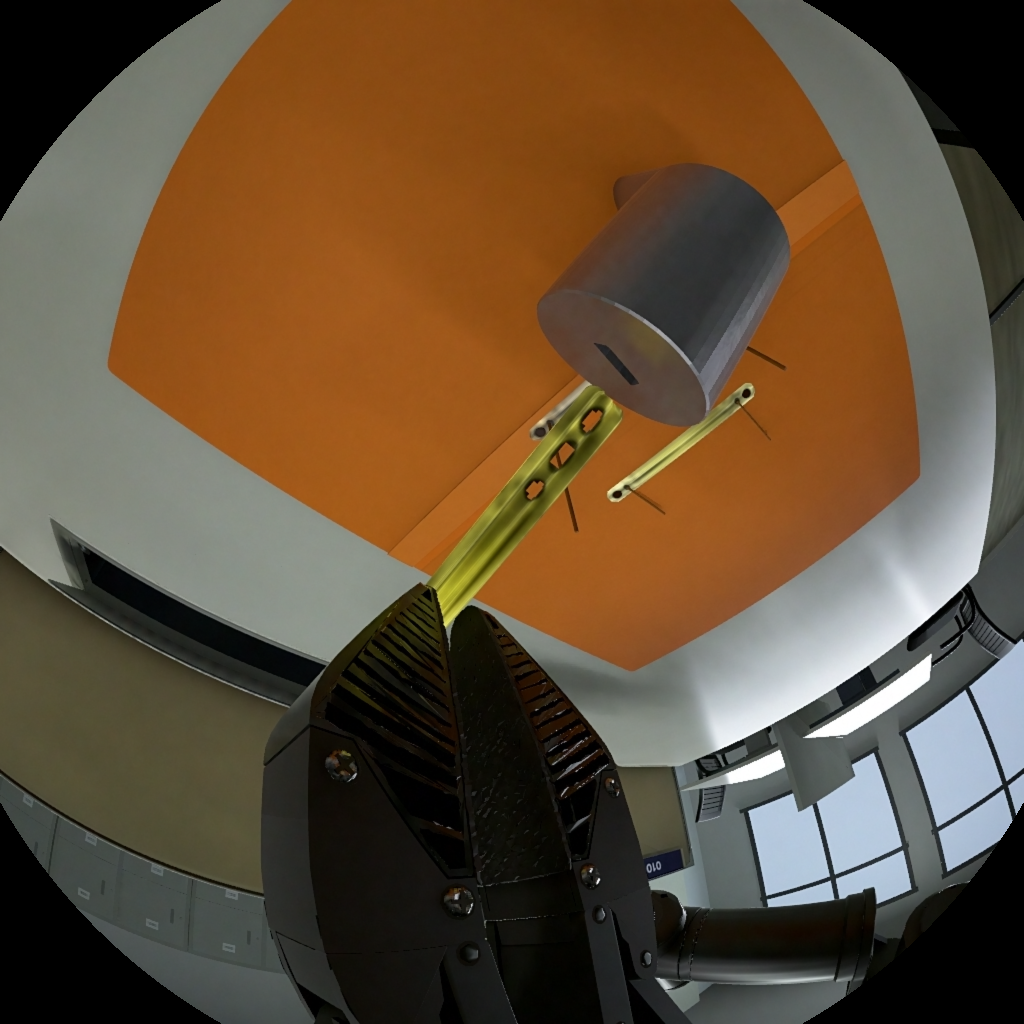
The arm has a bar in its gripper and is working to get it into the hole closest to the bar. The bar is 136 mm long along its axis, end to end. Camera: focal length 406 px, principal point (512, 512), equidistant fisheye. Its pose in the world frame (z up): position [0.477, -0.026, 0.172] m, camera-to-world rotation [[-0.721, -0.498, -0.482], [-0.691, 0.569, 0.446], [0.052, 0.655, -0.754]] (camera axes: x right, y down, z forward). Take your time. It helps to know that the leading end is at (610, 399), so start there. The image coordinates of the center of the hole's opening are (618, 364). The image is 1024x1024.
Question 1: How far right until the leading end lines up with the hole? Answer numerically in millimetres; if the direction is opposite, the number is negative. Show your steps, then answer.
Leading end at (610, 399), hole at (618, 364)
Gap along the axis ≈ 10.5 mm
Pushed straight in, it lands at (633, 367)
Its miss has a component of 13.6 px right
Scale that way ≈ 4.01 px/mm
Offset = 13.6 / 4.01 = 3.4 mm
Final answer: -3.4
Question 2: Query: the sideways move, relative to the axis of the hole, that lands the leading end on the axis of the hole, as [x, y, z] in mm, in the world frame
[0.7, 2.6, -4.9]
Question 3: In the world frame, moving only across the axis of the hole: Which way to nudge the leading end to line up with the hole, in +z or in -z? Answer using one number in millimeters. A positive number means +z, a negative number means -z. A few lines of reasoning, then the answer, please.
Move right ≈ -3.4 mm, along [-0.87, -0.24, 0.44]
Move away from the camera ≈ 4.4 mm, along [-0.50, 0.41, -0.76]
z: -3.4 × 0.44 + 4.4 × -0.76 = -4.8 mm
Final answer: -4.8
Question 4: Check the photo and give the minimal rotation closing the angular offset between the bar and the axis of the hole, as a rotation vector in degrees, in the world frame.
[9, 0, 0]
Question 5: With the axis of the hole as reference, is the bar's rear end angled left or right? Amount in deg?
4° left
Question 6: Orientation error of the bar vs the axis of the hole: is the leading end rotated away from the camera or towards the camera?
towards
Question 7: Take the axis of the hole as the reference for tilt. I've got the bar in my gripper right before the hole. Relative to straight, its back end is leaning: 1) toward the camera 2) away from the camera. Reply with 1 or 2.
2
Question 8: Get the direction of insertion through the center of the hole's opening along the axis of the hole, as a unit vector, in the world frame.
[0.00, -0.88, -0.48]
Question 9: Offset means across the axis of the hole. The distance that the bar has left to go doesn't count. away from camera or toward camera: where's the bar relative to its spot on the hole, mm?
toward camera, 4.4 mm
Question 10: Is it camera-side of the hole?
Yes.
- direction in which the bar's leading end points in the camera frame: [0.63, -0.76, -0.18]
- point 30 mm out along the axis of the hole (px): (551, 458)
